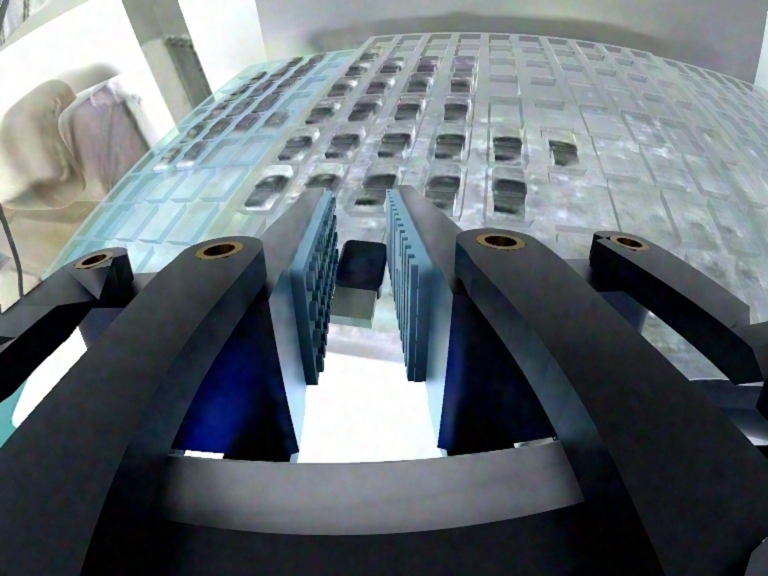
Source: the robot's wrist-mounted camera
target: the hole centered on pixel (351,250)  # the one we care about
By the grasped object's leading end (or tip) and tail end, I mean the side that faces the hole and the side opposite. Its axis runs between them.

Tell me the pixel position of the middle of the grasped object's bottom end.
[359, 288]

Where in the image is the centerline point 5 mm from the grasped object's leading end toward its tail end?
[358, 278]

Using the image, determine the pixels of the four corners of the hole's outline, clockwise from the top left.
[340, 217], [388, 219], [364, 291], [310, 285]

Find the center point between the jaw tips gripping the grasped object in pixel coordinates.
[361, 227]

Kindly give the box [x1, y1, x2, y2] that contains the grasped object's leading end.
[331, 253, 388, 331]

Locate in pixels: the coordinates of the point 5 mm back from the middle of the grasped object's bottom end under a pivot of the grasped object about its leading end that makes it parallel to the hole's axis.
[356, 278]

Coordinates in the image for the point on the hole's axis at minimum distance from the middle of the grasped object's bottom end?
[348, 239]

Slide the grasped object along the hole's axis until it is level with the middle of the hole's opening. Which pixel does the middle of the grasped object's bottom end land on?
[363, 299]

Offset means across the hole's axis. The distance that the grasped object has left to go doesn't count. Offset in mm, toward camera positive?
22.6 mm

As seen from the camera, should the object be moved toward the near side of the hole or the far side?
far

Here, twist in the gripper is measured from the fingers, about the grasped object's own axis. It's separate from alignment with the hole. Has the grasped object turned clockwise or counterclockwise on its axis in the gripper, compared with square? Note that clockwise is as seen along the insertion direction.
Clockwise

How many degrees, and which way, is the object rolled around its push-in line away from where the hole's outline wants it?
5° counterclockwise.

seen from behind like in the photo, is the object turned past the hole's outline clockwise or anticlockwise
anticlockwise

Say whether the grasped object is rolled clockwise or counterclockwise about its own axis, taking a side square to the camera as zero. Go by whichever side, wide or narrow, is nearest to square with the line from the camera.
Clockwise

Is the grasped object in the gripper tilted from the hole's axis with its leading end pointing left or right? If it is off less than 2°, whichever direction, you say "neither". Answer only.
Left

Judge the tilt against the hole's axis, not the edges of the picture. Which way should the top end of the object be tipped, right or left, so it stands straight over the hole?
It should be tipped left.
